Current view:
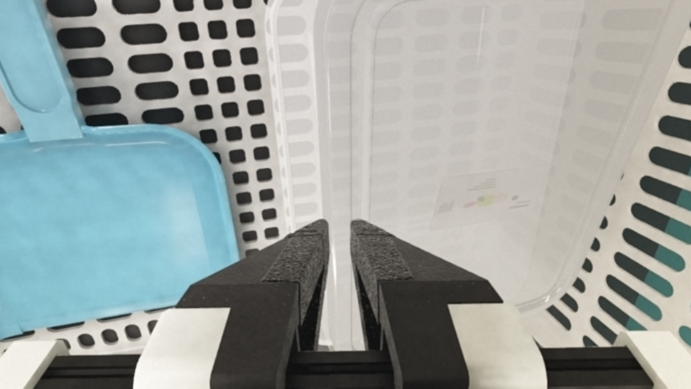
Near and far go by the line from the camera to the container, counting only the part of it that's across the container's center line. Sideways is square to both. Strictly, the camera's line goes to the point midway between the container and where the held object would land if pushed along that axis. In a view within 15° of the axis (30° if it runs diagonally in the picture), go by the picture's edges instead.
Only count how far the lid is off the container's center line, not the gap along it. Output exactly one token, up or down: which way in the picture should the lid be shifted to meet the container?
down
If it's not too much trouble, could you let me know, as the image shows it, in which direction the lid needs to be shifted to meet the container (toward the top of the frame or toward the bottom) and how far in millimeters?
Toward the bottom of the frame, 13.0 mm
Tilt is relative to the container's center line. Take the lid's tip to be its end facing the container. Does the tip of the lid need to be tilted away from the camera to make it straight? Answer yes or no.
yes
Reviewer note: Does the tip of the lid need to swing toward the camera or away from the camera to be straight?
The tip needs to swing 8° away from the camera.
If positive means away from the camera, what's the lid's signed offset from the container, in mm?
+10.0 mm
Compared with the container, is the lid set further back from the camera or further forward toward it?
Further back
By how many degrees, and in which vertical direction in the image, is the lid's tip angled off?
4° up
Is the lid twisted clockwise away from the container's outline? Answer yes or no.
No
